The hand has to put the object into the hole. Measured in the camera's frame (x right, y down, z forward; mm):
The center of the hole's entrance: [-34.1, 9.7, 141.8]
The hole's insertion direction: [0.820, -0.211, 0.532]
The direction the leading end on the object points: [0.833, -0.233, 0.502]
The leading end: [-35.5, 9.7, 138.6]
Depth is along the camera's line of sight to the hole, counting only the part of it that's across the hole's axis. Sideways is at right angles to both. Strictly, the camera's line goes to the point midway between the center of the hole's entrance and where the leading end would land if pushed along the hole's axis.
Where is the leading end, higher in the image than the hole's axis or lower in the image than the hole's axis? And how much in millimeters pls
0 mm

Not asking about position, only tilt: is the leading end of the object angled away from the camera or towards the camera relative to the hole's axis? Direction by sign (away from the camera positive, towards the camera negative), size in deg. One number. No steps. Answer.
-2

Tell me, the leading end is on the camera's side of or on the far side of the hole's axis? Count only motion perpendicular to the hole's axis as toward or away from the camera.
camera's side

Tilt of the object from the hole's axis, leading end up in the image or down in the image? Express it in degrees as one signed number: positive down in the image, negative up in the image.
-1
